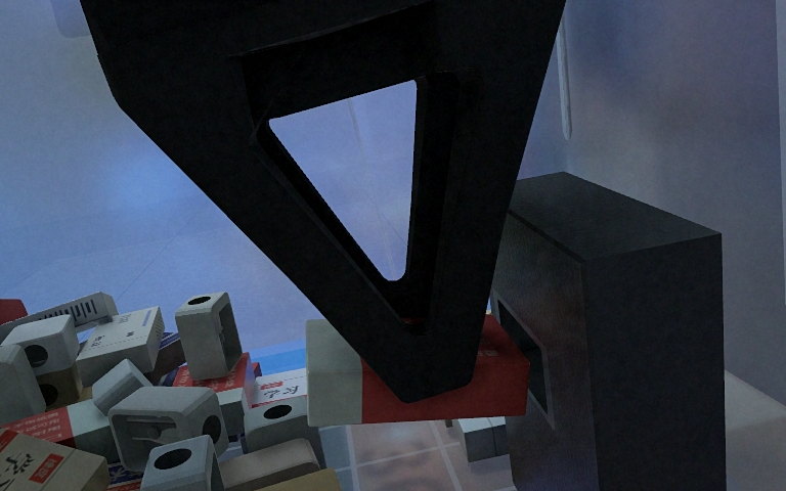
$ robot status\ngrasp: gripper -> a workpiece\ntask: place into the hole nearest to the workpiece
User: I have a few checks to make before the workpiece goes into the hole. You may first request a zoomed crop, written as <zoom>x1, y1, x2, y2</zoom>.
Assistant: <zoom>230, 71, 650, 491</zoom>
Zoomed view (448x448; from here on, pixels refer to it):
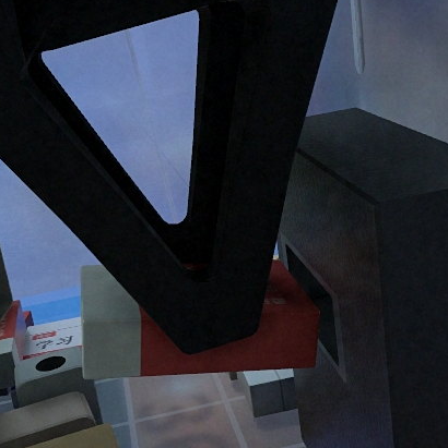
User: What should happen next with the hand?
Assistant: Tilt the workpiece's rear end 9° down in the image and 5° farther from the camera, pivoting on its leading end. Shift the workpiece 1.3 mm up in the image and 2.0 mm farther from the camera. Then push it straight in.
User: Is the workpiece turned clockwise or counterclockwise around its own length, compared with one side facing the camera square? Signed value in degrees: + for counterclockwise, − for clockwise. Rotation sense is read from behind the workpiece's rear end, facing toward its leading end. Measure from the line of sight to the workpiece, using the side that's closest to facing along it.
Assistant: -26
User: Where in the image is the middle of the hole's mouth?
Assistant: (310, 300)
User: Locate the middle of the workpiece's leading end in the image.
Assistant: (297, 309)
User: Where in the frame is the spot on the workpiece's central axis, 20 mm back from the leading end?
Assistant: (201, 313)
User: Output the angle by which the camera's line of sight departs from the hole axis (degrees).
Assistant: 76
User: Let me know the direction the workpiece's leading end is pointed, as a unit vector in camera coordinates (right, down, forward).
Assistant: [0.99, -0.01, 0.14]
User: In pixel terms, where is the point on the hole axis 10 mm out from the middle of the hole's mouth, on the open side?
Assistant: (263, 309)
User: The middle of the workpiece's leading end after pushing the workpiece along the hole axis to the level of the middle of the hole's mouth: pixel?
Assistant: (313, 305)
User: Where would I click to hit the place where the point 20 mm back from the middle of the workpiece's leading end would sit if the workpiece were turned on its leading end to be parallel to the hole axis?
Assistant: (202, 329)
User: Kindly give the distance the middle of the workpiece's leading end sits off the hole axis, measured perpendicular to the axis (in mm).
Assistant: 2.4
